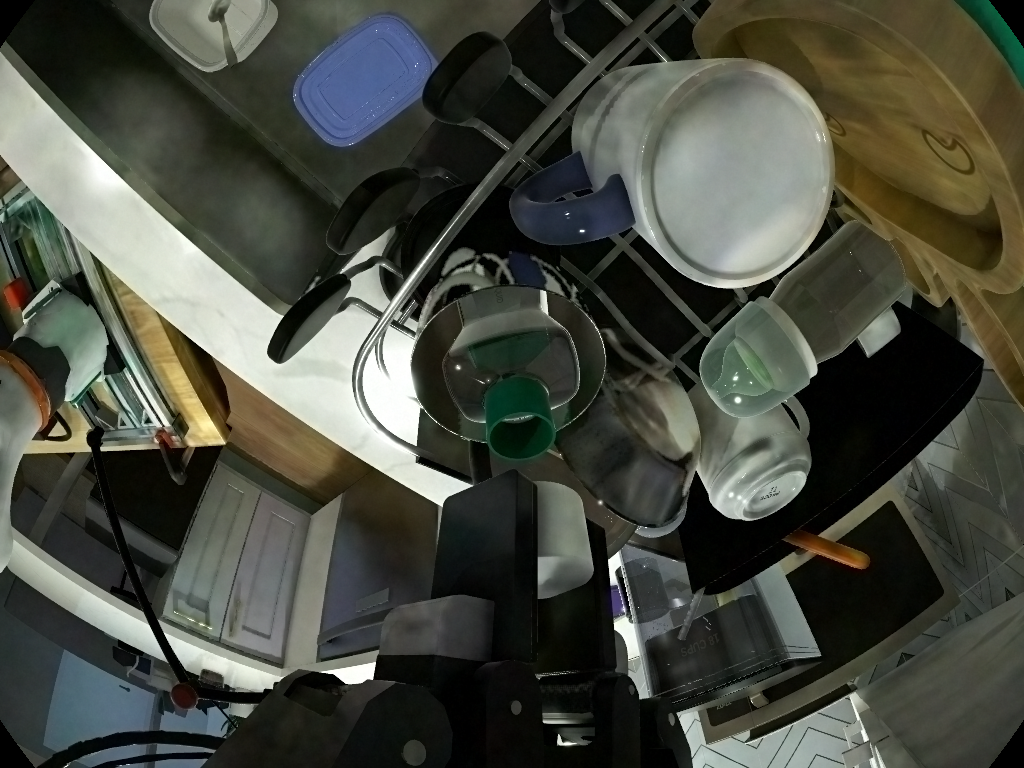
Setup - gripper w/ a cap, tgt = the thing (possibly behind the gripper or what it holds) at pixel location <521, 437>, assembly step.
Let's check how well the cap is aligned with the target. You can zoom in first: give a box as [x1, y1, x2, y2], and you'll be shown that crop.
[410, 370, 730, 690]
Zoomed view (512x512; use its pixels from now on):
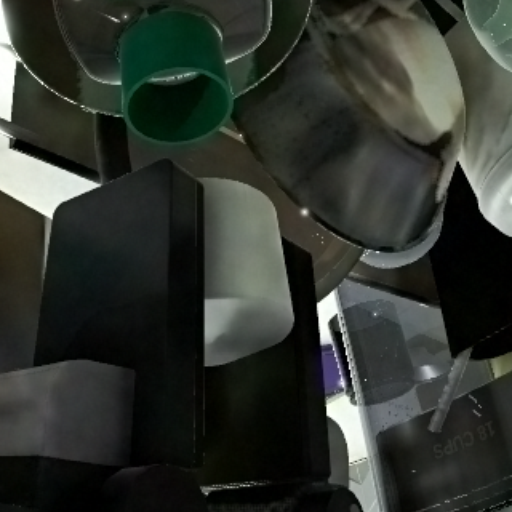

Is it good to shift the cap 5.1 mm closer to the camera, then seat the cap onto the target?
Not yet. That move goes the wrong way. Tilt the cap's back end 3° right, pivoting on its leading end. Shift the cap 5.1 mm farther from the camera. Then push it straight on.

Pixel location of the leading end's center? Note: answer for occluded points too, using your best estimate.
(197, 225)

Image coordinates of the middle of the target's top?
(178, 108)

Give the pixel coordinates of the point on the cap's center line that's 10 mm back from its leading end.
(202, 284)

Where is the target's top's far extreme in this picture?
(183, 144)

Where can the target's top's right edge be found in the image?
(234, 100)

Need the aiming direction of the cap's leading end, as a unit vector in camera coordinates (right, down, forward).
[-0.04, -0.63, 0.78]

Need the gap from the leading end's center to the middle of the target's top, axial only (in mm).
28.8

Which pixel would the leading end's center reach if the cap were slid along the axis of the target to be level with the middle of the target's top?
(176, 88)
